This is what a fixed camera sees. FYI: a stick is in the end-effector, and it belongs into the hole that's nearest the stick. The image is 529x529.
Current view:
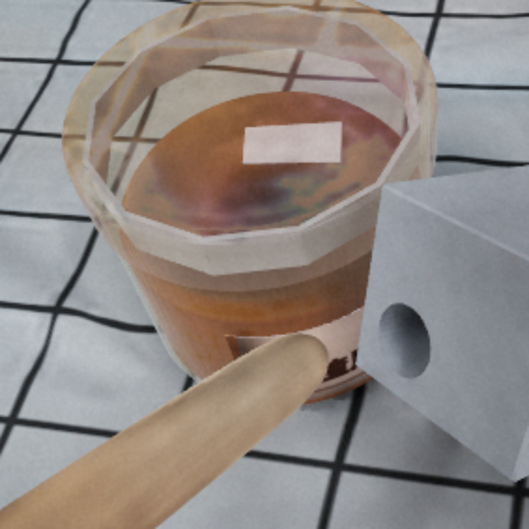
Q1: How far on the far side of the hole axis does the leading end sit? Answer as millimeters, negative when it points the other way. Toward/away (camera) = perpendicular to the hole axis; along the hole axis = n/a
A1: +2.2
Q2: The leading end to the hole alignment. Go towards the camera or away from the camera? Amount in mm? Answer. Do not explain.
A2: towards, 2.2 mm
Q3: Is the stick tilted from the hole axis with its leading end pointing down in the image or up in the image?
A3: up
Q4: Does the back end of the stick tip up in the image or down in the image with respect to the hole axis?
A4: down
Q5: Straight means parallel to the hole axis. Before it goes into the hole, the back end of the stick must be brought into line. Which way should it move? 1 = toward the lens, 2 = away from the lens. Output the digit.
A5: 2
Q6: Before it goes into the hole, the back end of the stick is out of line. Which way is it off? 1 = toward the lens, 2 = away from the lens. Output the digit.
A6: 1
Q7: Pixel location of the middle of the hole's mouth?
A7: (403,341)
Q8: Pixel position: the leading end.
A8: (315,350)
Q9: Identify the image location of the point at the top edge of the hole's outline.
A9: (393,303)
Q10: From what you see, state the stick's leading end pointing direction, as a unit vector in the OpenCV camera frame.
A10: [0.60, -0.52, 0.61]
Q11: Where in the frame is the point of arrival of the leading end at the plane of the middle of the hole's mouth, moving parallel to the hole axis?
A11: (392,329)
